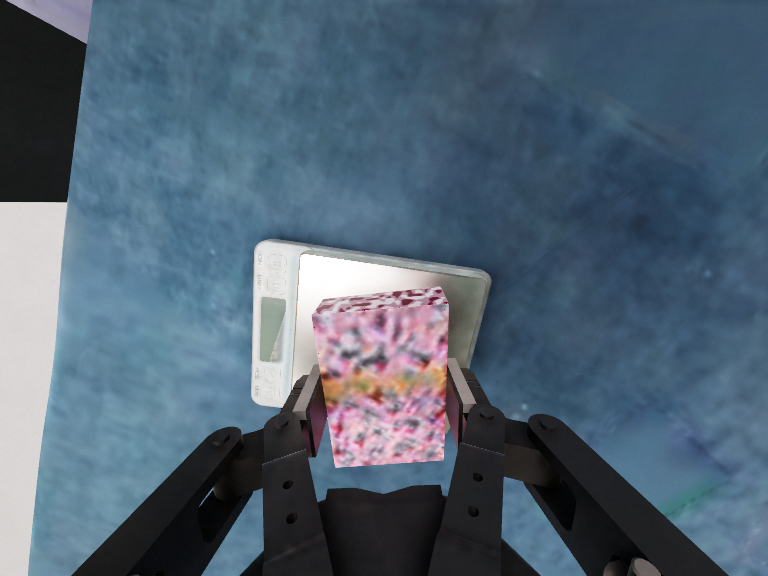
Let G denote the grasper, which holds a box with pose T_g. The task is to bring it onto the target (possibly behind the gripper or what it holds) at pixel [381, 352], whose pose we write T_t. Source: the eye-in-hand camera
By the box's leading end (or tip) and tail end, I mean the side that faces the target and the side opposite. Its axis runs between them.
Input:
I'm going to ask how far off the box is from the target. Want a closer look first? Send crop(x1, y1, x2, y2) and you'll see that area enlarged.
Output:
crop(290, 230, 630, 570)
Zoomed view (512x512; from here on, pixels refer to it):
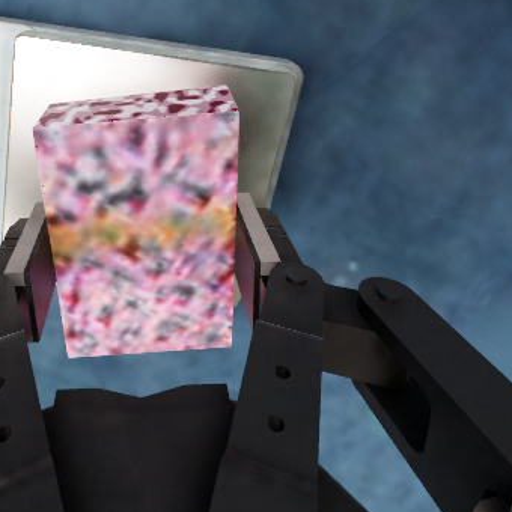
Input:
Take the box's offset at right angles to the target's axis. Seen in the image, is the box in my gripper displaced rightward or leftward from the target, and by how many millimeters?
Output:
Rightward, 2.5 mm
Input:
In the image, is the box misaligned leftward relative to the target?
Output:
No
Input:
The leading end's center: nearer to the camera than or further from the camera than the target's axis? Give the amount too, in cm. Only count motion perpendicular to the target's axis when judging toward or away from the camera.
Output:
further, 0.39 cm
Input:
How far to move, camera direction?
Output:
3.9 mm toward the camera.
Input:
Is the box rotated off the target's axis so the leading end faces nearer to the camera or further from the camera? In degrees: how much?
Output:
nearer, 6°
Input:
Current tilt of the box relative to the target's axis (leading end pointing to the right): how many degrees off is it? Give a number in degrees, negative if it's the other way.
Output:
-1
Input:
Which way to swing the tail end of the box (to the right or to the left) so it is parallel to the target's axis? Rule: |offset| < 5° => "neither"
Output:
neither
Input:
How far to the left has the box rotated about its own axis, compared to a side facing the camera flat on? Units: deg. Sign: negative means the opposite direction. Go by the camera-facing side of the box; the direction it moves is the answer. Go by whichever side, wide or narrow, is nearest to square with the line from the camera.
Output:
3
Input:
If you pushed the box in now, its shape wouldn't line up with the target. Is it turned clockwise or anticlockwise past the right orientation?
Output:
It's turned anticlockwise past it.
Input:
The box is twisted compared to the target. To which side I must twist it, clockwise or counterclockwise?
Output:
Clockwise
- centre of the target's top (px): (137, 184)
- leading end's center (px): (143, 213)
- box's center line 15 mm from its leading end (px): (144, 244)
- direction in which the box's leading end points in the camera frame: [-0.01, -0.38, 0.92]
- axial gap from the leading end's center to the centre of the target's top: 1.31 cm
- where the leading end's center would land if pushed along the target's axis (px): (143, 193)
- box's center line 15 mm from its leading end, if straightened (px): (143, 239)
